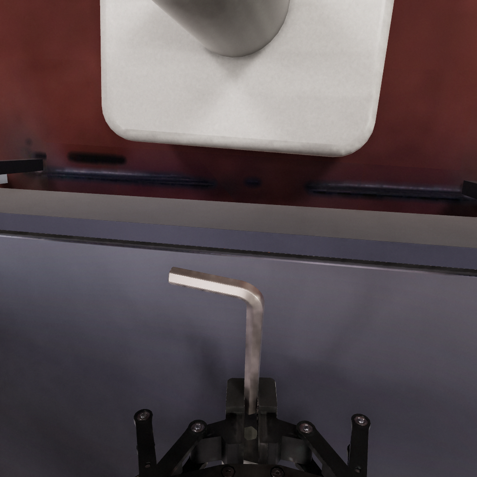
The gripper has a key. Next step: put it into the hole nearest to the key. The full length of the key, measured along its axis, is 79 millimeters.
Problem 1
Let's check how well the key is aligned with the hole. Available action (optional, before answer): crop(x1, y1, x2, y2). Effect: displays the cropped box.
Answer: crop(190, 350, 300, 460)
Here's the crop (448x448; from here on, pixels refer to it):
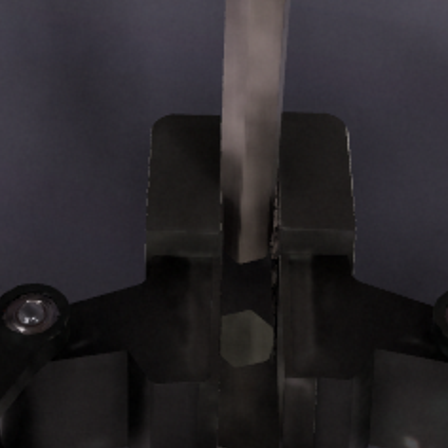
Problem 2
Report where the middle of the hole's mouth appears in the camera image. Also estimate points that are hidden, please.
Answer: (243, 338)
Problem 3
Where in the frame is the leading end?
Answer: (245, 238)
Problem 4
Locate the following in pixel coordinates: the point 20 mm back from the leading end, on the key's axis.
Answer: (250, 143)
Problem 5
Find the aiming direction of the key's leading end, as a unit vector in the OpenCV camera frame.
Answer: [-0.01, 0.77, 0.64]
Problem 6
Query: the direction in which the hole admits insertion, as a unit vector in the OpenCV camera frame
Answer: [-0.01, 0.90, 0.44]
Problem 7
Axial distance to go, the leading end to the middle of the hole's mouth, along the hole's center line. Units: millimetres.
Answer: 9 mm
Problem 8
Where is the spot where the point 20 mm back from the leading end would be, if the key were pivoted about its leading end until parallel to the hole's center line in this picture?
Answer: (249, 103)
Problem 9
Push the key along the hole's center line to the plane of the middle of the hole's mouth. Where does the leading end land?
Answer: (243, 296)
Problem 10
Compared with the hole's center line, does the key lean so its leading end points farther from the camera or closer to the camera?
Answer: farther
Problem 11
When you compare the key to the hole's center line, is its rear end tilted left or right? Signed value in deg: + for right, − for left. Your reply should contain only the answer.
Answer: 1
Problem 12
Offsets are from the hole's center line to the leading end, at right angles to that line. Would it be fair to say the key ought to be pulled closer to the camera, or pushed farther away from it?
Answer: pulled
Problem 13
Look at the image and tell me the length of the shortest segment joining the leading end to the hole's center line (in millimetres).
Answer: 5
